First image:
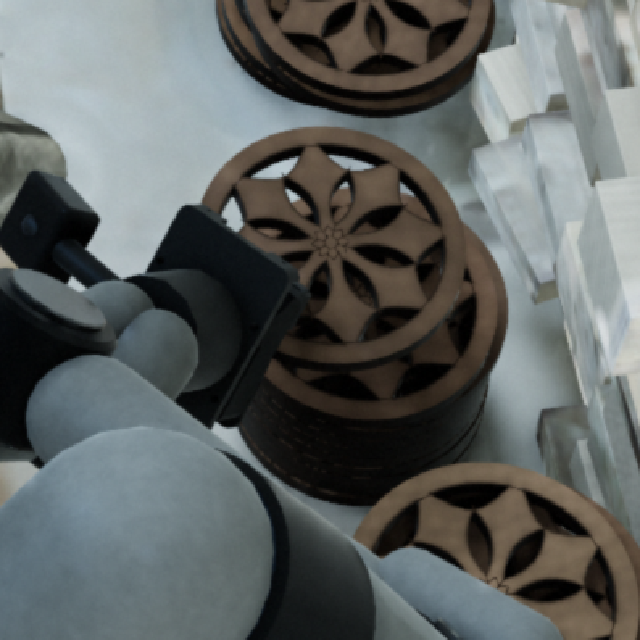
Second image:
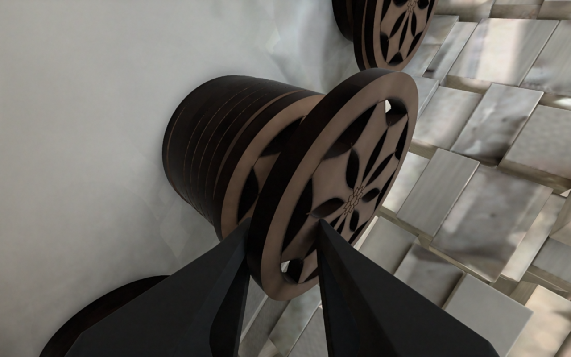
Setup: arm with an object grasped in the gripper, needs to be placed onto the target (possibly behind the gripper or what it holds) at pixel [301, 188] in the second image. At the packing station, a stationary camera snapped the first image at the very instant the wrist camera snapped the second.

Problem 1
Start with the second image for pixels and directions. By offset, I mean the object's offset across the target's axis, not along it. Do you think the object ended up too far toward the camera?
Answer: Yes
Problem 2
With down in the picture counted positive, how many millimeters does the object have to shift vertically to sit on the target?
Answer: 10.8 mm
